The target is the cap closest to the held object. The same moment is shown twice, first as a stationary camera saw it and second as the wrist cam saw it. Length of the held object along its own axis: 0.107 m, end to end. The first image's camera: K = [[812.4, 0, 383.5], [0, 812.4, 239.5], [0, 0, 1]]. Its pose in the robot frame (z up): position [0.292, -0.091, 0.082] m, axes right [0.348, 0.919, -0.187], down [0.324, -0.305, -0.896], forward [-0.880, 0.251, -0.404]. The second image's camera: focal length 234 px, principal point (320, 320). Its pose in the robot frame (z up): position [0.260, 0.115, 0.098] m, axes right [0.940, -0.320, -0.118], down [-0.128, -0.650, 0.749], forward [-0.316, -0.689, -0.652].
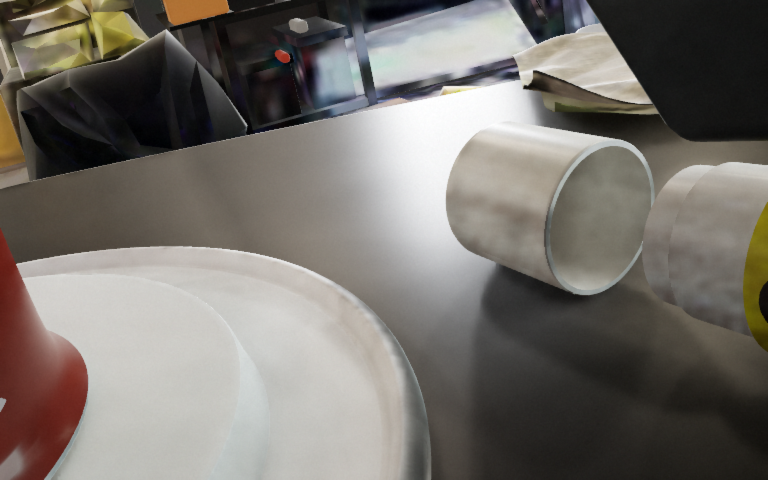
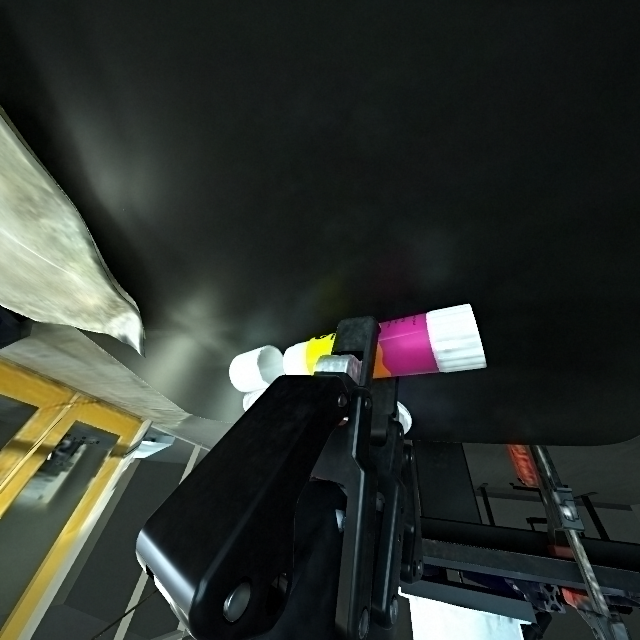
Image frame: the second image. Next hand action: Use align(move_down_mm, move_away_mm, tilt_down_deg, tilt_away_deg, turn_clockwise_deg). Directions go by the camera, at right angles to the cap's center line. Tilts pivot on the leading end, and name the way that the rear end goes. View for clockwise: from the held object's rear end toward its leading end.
align(-2.6, 0.5, -4, 1, 0)
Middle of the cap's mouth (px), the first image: (602, 219)
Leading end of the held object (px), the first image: (688, 235)
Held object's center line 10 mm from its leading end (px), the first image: (741, 246)
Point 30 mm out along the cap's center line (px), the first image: (748, 260)
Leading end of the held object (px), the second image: (294, 363)
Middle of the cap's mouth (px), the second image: (272, 365)
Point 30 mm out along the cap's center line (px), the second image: (305, 356)
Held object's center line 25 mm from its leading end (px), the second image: (325, 358)
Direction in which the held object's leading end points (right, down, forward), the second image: [-0.83, 0.22, 0.51]
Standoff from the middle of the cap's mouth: 1.98 cm
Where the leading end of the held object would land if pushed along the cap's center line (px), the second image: (272, 369)
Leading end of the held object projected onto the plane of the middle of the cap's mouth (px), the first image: (597, 210)
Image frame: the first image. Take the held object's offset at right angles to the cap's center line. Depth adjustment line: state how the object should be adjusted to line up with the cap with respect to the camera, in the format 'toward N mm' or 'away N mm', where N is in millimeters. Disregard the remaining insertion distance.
away 2.3 mm
